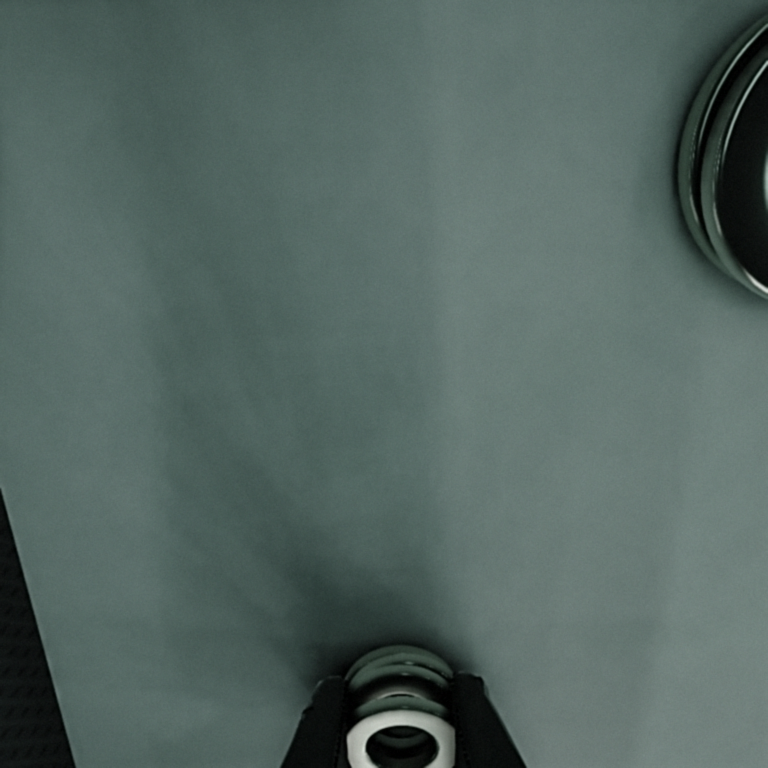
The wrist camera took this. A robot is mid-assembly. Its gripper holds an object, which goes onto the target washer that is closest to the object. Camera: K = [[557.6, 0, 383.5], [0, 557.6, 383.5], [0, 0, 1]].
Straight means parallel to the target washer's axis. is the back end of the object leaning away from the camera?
yes

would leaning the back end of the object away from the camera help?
no

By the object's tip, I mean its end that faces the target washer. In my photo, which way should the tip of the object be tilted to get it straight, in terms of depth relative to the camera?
Away from the camera
